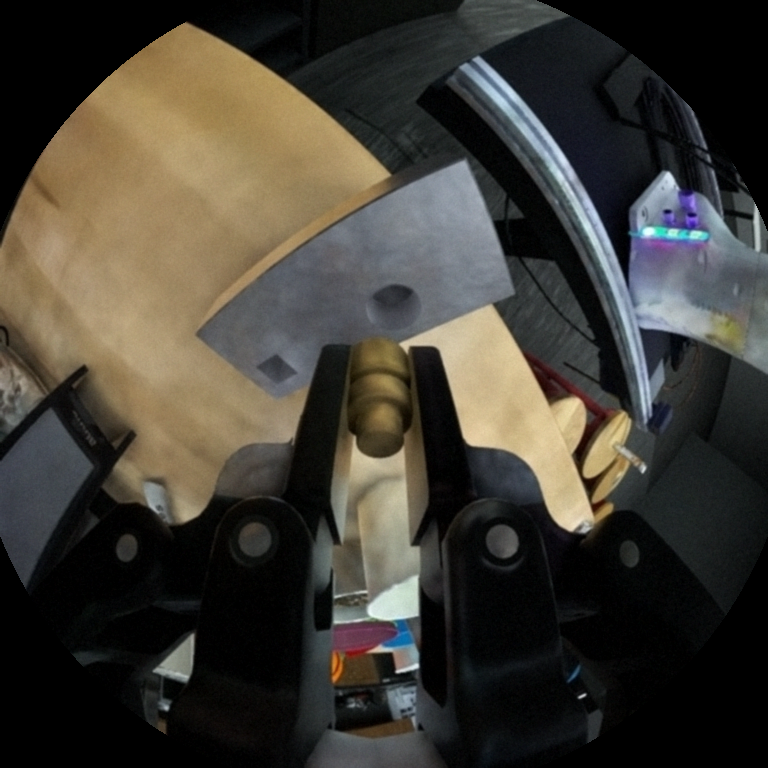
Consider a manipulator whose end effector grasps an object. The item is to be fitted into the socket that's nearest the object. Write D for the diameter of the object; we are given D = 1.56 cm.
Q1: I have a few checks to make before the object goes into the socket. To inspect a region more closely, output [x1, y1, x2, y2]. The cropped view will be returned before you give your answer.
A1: [210, 230, 480, 500]
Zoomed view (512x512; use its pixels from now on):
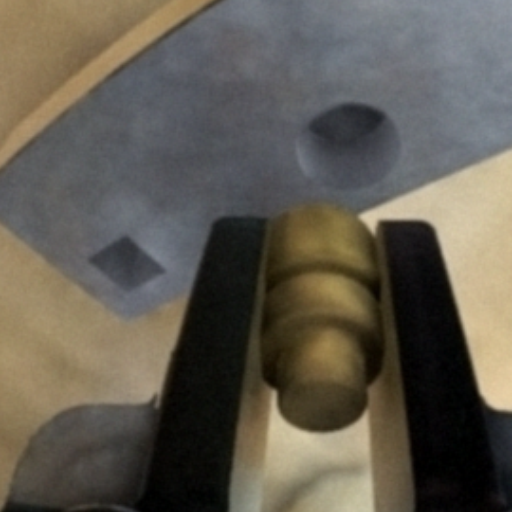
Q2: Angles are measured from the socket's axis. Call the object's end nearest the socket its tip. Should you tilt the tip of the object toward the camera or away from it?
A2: toward
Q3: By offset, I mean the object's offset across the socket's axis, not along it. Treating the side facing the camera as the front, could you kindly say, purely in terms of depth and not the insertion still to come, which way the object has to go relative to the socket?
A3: Toward the front
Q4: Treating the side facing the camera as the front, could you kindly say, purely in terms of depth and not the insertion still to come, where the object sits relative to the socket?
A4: Behind it
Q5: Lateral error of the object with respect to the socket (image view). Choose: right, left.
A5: Left
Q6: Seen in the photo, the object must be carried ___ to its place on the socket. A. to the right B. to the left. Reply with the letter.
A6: A
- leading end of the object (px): (316, 255)
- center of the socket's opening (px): (348, 149)
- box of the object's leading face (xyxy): [255, 201, 377, 303]
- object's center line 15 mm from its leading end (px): (319, 338)
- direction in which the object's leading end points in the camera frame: [-0.04, -0.62, 0.78]
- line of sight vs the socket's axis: 34 deg
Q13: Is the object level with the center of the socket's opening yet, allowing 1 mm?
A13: no
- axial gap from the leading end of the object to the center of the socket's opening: 21 mm
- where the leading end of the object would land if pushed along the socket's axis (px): (313, 159)
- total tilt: 11 deg
